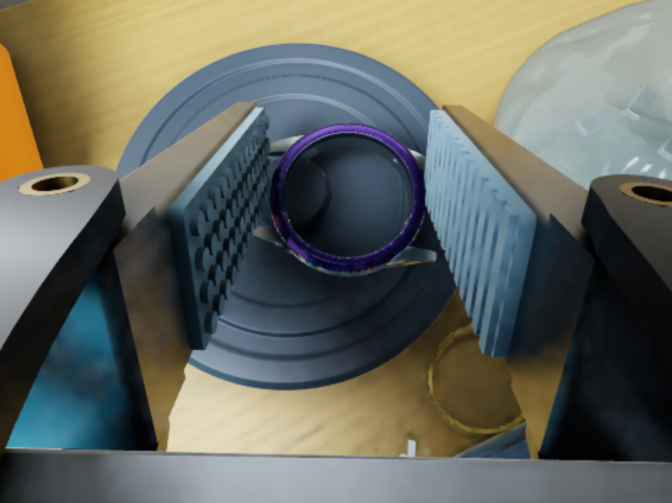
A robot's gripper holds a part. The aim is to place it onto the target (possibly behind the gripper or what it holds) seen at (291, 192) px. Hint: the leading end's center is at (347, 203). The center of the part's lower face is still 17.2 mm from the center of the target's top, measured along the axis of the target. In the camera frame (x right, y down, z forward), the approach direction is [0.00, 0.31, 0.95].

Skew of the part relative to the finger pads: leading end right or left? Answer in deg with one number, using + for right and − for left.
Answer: 0
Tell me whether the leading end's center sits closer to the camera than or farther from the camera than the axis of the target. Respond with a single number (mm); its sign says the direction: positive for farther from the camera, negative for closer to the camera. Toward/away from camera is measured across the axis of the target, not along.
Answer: -12.1
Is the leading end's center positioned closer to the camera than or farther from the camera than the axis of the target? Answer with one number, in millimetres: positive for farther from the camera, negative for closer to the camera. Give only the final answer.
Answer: -12.1
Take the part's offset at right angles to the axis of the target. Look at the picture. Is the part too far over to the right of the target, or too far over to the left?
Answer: right
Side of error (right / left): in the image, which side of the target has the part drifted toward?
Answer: Right
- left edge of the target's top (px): (106, 219)
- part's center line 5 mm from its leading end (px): (347, 197)
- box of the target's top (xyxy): [108, 41, 473, 387]
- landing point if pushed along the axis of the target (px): (346, 222)
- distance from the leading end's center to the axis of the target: 19.6 mm
